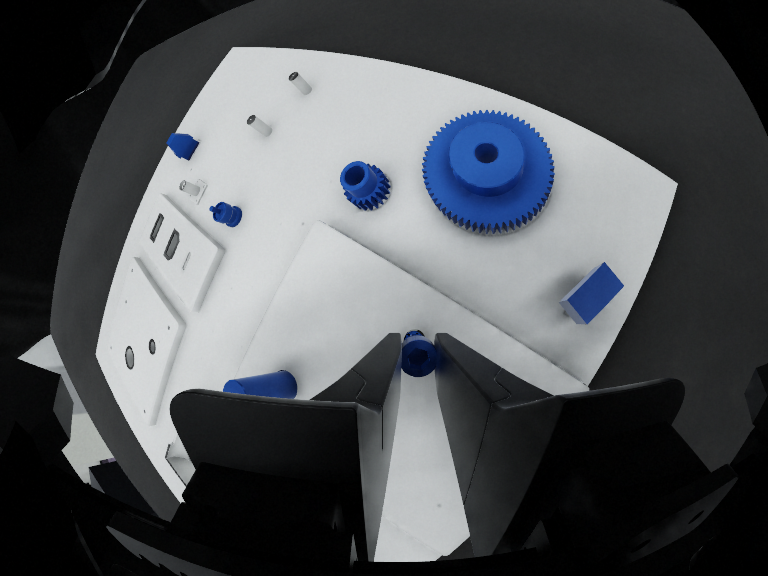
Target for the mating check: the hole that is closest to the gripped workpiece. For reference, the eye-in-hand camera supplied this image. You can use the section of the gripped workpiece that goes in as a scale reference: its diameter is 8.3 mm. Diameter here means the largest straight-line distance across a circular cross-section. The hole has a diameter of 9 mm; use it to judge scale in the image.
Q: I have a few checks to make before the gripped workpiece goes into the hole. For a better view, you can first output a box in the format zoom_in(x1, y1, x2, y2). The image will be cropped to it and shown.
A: zoom_in(340, 280, 440, 380)
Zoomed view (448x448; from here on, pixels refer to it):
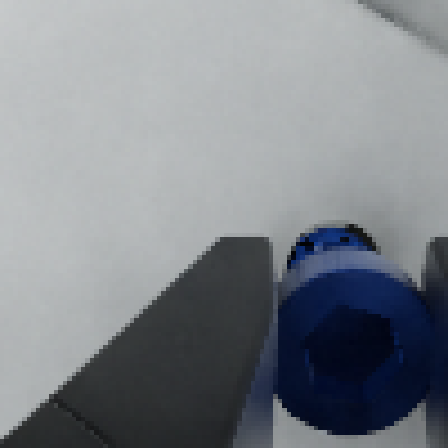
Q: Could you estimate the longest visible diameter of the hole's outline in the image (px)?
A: 95
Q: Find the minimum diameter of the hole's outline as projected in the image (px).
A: 91
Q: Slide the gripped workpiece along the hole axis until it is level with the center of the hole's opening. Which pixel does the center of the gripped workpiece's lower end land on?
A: (339, 268)
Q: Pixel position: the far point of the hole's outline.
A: (289, 276)
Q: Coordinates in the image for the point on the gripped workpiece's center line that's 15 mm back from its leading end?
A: (340, 308)
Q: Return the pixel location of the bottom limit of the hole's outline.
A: (343, 315)
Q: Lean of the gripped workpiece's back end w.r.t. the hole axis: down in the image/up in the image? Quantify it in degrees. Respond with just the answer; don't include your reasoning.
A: 12.8° down
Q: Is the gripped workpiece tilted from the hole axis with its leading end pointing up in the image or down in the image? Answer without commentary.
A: Up
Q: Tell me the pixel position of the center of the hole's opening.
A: (334, 268)
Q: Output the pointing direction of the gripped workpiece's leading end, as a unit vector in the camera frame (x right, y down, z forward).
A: [0.03, -0.06, 1.00]
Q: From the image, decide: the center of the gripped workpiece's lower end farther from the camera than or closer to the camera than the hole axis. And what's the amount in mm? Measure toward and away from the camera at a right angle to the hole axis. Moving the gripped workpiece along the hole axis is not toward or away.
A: 0.5 mm closer
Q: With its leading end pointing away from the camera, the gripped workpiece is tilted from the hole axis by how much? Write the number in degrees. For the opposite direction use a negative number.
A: 16.7
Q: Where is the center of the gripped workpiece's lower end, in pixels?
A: (329, 269)
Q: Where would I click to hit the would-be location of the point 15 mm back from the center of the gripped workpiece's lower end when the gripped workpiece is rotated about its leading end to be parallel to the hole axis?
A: (281, 278)
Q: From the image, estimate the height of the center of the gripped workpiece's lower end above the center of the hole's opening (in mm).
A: 3.6
